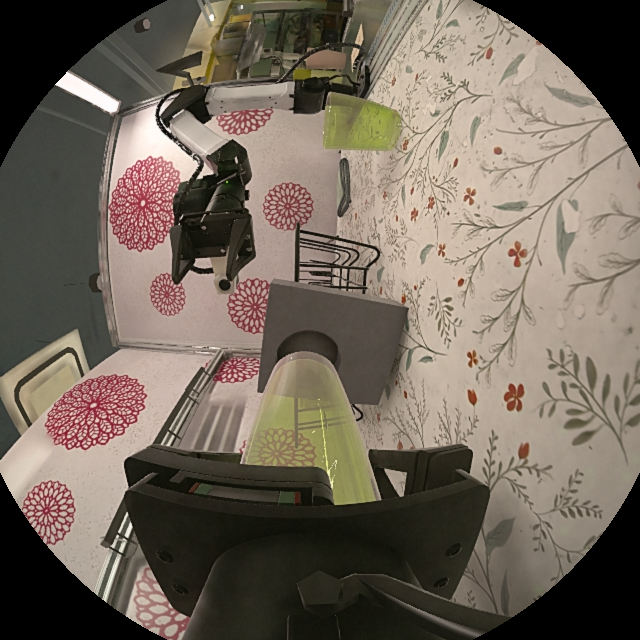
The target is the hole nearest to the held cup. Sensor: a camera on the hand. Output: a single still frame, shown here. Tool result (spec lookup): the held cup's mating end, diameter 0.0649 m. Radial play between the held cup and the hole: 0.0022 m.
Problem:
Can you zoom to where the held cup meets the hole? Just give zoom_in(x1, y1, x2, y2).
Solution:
zoom_in(180, 280, 430, 530)
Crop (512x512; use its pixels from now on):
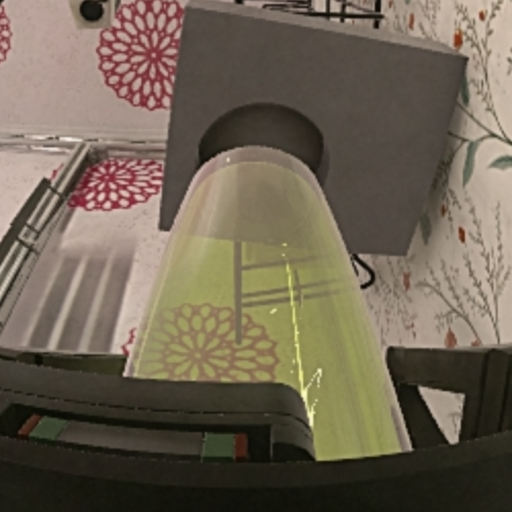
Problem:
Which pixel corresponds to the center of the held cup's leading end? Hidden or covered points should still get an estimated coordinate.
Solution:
(254, 200)
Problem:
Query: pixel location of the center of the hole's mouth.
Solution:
(262, 166)
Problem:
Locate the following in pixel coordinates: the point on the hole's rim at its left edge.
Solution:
(195, 170)
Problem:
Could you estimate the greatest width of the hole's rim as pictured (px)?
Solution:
134 px
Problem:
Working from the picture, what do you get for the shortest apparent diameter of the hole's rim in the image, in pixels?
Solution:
120 px
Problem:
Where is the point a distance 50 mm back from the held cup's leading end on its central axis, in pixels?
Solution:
(255, 280)
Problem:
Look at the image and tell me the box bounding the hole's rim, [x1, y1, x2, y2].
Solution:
[195, 103, 329, 222]
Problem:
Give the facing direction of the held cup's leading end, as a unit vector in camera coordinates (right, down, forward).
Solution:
[-0.06, -0.40, 0.91]
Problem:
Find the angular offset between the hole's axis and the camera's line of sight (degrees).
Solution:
26 deg
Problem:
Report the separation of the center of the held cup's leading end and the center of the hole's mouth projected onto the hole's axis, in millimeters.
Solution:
34.5 mm
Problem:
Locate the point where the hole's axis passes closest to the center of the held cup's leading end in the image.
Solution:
(266, 200)
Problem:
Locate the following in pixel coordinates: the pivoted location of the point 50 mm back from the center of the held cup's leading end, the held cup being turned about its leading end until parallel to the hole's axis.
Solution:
(258, 268)
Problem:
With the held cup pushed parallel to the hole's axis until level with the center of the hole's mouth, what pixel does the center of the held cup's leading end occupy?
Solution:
(252, 166)
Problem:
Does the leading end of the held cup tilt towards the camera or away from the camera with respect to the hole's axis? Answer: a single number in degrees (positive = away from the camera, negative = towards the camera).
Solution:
-7
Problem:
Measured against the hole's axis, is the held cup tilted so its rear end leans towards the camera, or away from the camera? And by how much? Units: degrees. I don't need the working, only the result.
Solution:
away, 7 deg
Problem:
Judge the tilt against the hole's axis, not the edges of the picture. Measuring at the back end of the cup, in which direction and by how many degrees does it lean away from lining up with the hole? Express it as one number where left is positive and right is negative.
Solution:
+2°
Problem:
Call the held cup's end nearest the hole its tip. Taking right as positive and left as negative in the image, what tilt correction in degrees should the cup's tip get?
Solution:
-2°
